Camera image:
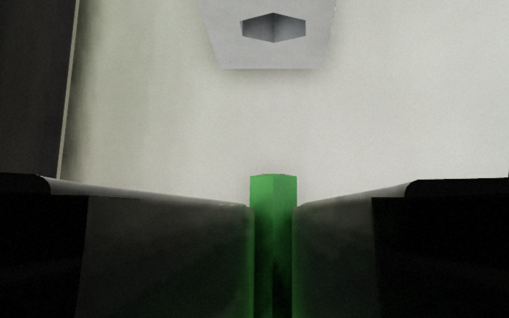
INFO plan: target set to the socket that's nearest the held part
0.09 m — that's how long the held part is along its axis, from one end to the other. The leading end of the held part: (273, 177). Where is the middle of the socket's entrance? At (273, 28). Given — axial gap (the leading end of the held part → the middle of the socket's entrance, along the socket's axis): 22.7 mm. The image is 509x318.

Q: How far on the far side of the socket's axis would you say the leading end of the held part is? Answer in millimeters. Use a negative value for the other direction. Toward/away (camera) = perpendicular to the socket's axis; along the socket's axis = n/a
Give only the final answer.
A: 1.7
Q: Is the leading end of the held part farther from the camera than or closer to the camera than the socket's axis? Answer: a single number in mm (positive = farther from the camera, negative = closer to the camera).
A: 1.7
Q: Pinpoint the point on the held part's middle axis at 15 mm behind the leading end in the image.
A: (273, 281)
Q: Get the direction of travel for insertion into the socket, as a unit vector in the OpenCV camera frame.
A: [0.01, -0.98, 0.21]
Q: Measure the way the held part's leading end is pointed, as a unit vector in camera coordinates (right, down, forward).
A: [0.01, -0.97, 0.22]
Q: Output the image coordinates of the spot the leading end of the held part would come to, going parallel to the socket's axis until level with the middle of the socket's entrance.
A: (274, 33)
